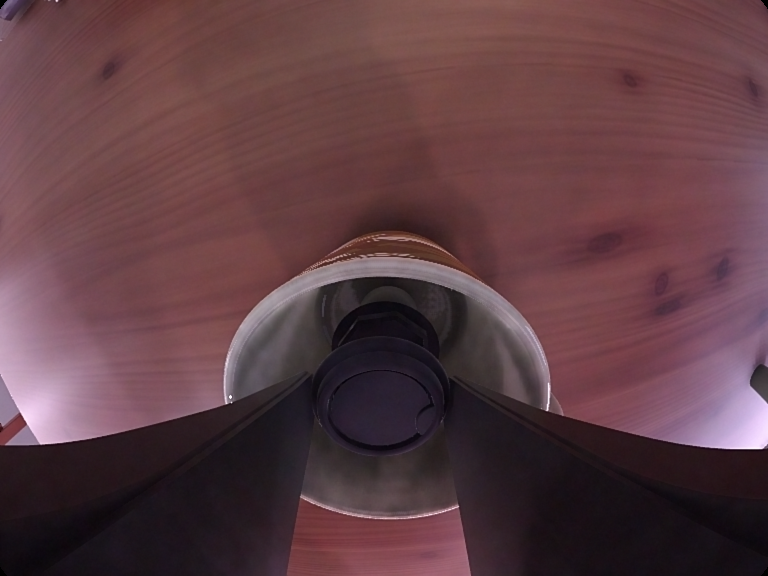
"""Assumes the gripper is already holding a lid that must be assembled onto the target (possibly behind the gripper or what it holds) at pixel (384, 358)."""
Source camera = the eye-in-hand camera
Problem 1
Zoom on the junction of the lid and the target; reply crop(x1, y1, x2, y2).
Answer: crop(280, 270, 470, 460)
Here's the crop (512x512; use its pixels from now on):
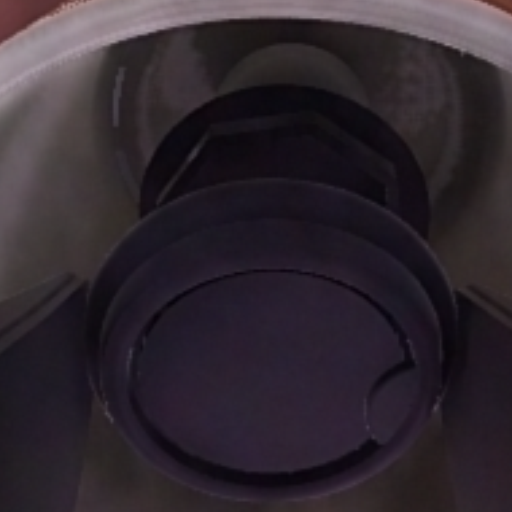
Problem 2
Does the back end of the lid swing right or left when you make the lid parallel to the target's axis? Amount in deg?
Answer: Left, 4°
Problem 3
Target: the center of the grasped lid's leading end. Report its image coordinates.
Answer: x=270, y=342
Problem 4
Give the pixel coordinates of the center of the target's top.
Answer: x=281, y=238
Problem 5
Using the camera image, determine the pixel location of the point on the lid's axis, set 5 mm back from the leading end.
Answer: x=271, y=375
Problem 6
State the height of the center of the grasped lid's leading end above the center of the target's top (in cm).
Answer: 2.08 cm
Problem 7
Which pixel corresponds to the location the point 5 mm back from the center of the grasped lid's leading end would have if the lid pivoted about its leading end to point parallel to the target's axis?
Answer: x=267, y=375
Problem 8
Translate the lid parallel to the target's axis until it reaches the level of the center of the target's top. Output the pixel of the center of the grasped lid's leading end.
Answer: x=279, y=235
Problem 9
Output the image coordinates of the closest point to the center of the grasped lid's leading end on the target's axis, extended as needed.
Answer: x=272, y=346
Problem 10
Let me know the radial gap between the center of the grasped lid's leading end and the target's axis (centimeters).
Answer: 0.05 cm
